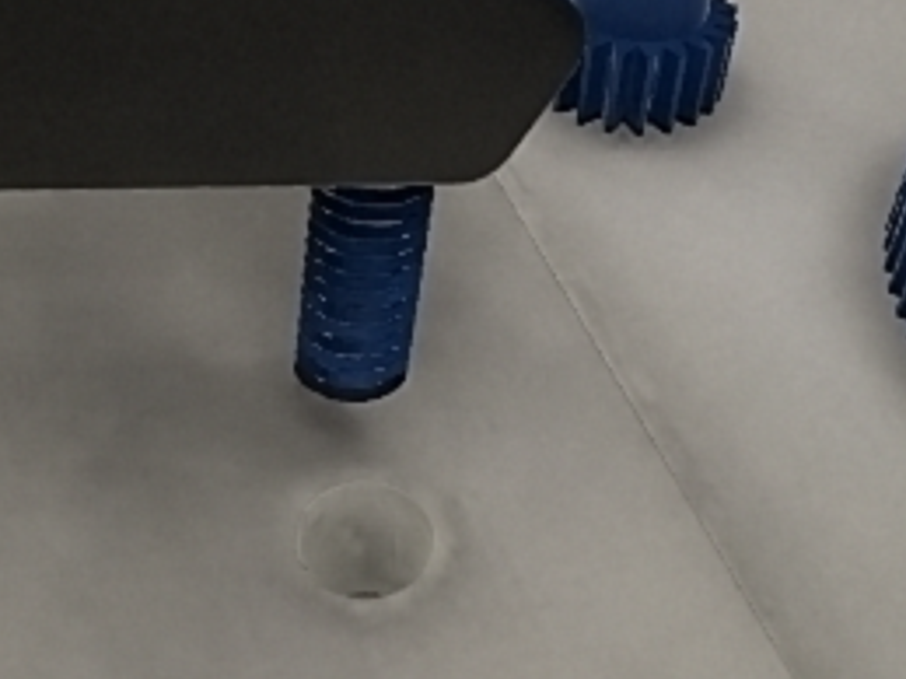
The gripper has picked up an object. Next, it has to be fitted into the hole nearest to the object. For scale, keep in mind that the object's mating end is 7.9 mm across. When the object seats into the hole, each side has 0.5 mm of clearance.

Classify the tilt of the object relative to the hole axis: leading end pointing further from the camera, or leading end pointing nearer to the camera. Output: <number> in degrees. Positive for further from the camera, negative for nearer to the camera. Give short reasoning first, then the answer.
If it were straight, the object would be seen about 42° from end-on
It's seen about 53° from end-on
Its top leans 53 - 42 = 11° further from the camera, so its leading end points nearer to the camera
Final answer: -11

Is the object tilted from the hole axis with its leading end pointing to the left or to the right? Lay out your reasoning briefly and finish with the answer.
Leading end at (350, 368)
10 mm back along its center line: (365, 246)
If it were straight, that would be at (349, 262)
The difference has a component of 16.6 px to the right
At about 15.4 px/mm, that's 16.6 / 15.4 = 1.1 mm
Its top leans asin(1.1 / 10) = 6° that way, so its leading end points to the left
Final answer: Left

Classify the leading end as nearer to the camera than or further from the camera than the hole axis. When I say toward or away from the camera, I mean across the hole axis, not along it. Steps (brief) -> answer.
Leading end at (350, 368), hole at (364, 536)
Gap along the axis ≈ 5.8 mm
Pushed straight in, it lands at (351, 422)
Its miss has a component of 113.9 px further from the camera
Scale that way ≈ 11.67 px/mm
Offset = 113.9 / 11.67 = 9.8 mm
Final answer: Further

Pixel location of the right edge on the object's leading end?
(407, 373)

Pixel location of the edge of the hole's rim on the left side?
(296, 537)

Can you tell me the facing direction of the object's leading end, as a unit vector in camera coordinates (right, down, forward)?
[-0.09, 0.86, 0.49]

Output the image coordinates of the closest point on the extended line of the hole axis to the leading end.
(364, 482)

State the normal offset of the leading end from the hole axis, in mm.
9.8
